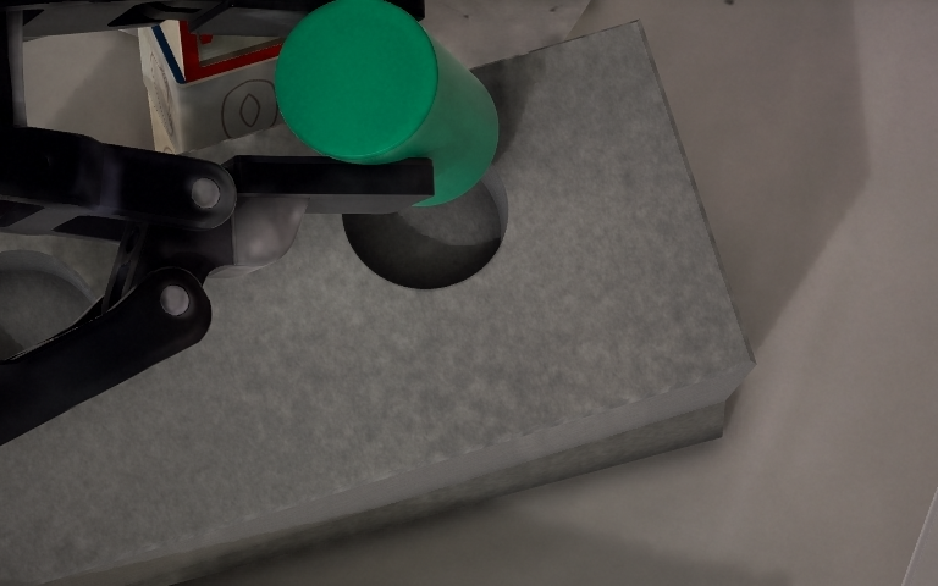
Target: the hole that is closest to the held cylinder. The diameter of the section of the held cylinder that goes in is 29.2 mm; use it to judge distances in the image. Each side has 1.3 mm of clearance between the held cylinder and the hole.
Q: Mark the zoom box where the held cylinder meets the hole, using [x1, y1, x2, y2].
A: [230, 0, 700, 470]
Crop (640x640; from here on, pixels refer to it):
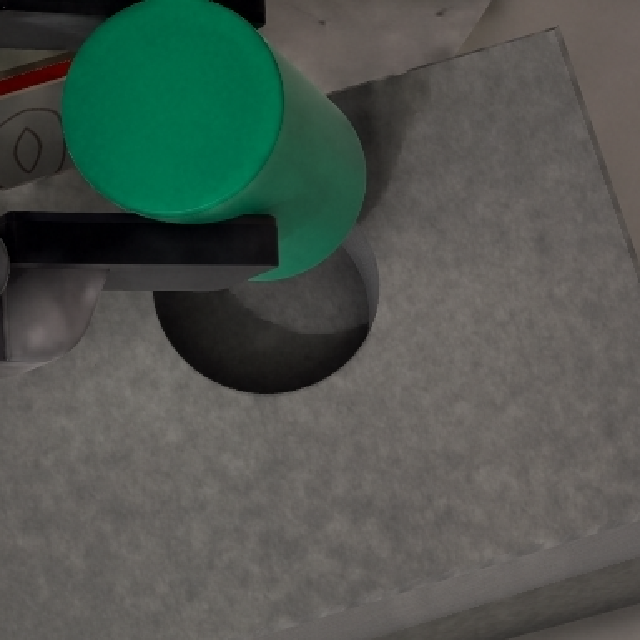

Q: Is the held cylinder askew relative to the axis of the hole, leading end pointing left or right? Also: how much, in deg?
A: Right, 15.5°

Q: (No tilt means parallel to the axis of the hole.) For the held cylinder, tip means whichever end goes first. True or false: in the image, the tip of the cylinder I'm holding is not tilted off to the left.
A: True

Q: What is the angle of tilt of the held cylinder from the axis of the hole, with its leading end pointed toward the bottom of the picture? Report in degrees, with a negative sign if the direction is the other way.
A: -4.9

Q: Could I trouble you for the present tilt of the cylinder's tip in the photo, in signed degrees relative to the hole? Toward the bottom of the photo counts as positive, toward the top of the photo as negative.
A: -4.9°

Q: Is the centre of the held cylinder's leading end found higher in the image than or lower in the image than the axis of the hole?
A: Higher

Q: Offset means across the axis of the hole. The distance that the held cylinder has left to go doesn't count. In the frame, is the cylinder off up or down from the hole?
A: up

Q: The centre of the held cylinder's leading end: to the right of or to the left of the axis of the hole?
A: Left

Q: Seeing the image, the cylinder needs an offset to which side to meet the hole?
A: The right

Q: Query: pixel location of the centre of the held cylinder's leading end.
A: [264, 180]

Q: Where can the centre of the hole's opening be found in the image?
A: [266, 285]

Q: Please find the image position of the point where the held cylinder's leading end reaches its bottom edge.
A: [266, 283]

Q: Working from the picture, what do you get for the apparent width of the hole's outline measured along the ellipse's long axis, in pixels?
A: 227 px

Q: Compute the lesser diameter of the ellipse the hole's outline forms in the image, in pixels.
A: 215 px

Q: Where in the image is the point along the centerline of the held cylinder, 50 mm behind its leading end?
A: [181, 121]

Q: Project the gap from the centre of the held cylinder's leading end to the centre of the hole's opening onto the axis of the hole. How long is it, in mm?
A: Unclear from nearly end-on: probably 0 to 35 mm. A look from the side would help.

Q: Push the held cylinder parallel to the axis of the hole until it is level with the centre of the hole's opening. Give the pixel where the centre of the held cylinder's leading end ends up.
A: [262, 193]

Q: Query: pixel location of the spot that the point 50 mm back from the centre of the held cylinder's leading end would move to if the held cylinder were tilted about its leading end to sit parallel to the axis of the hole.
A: [286, 86]
